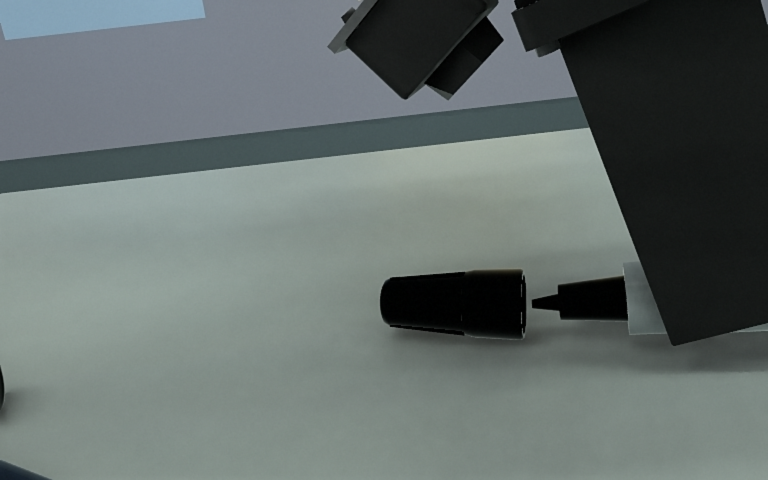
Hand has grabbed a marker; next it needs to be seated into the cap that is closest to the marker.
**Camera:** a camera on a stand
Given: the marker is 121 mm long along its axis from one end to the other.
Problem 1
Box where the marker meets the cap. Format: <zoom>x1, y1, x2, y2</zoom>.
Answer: <zoom>500, 200, 690, 390</zoom>
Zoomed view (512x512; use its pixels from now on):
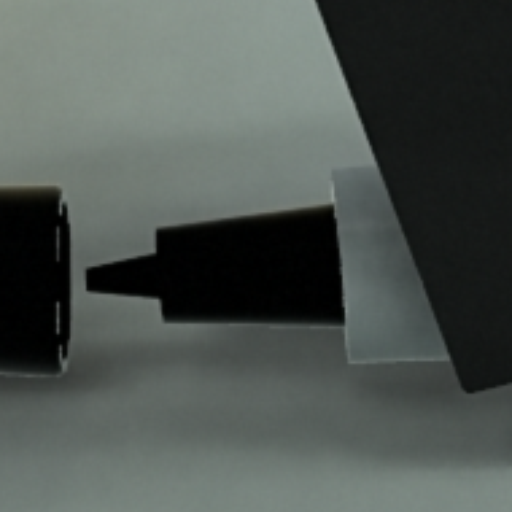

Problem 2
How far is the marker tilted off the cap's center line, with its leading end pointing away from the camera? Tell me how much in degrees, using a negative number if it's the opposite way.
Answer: 2
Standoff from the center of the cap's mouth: 1.9 mm
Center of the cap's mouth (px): (64, 280)

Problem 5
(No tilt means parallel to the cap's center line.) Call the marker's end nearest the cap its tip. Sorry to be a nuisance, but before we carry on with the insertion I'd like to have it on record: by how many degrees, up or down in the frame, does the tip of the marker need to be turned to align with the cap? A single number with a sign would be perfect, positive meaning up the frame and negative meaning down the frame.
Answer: +5°

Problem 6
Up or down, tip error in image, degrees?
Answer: Down 5°

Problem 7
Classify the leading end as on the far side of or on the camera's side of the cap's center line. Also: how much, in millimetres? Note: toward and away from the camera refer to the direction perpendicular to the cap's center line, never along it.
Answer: Unclear from this view: somewhere between 7.0 mm to the camera's side and 5.0 mm to the far side. I'd look again from closer, or from another side.
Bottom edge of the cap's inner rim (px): (64, 361)
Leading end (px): (86, 280)
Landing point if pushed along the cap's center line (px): (63, 279)
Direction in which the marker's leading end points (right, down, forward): [-0.95, 0.09, 0.30]
